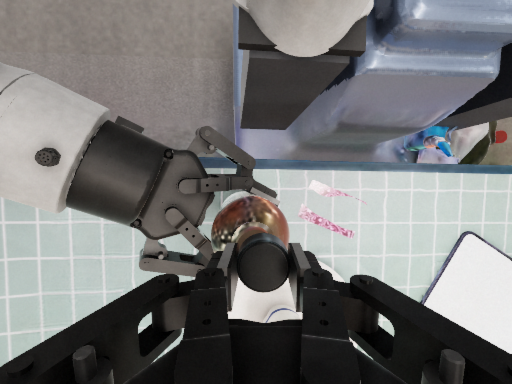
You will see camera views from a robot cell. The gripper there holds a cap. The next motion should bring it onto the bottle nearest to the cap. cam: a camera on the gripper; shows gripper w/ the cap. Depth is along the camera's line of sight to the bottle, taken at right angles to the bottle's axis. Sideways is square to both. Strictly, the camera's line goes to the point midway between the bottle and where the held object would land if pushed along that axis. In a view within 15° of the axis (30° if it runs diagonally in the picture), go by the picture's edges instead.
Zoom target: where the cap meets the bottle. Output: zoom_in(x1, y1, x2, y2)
zoom_in(210, 200, 310, 300)
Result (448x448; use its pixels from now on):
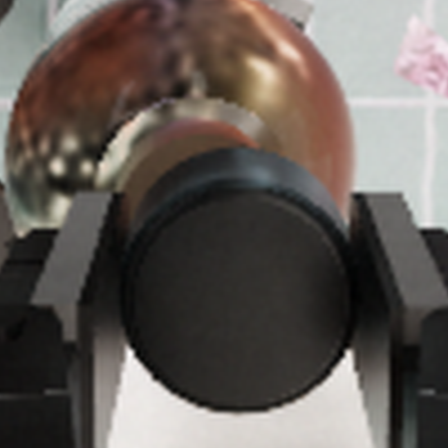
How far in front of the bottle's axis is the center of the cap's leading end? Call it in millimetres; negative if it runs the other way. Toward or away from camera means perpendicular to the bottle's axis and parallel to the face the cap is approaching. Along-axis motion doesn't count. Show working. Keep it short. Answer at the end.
Leading end at (237, 255), bottle at (203, 223)
Gap along the axis ≈ 4.4 mm
Pushed straight on, it lands at (233, 246)
Its miss has a component of 33.3 px away from the viewer
Scale that way ≈ 7.02 px/mm
Offset = 33.3 / 7.02 = 4.7 mm
So: -4.7
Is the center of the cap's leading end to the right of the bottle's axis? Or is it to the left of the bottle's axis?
Right
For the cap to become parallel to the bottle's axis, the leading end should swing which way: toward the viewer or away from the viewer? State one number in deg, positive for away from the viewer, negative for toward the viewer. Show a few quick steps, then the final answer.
Leading end at (237, 255)
10 mm back along its center line: (238, 283)
If it were straight, that would be at (246, 278)
The difference has a component of 2.1 px away from the viewer
At about 7.68 px/mm, that's 2.1 / 7.68 = 0.3 mm
Its tail end leans asin(0.3 / 10) = 2° that way, so its leading end points toward the viewer
So: 2
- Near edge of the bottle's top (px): (171, 139)
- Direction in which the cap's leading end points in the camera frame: [0.01, -0.10, 1.00]
